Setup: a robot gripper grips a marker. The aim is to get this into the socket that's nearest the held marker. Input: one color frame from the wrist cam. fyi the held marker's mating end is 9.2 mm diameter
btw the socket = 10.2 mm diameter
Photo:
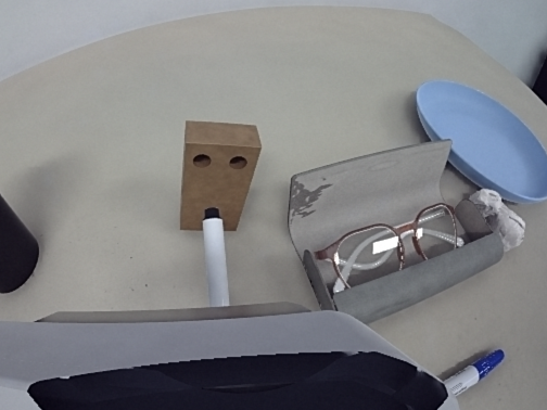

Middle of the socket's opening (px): [201, 161]
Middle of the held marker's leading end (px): [211, 209]
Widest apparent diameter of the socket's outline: 18 px
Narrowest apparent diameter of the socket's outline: 13 px
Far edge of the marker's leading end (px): [211, 211]
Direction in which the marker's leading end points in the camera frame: [-0.08, -0.98, 0.17]
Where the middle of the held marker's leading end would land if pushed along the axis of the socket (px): [207, 158]
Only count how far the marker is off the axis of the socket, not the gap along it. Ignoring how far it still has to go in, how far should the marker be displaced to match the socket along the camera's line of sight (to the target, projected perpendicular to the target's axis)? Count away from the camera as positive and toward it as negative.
+2.0 mm
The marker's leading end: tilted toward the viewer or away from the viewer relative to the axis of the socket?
Toward
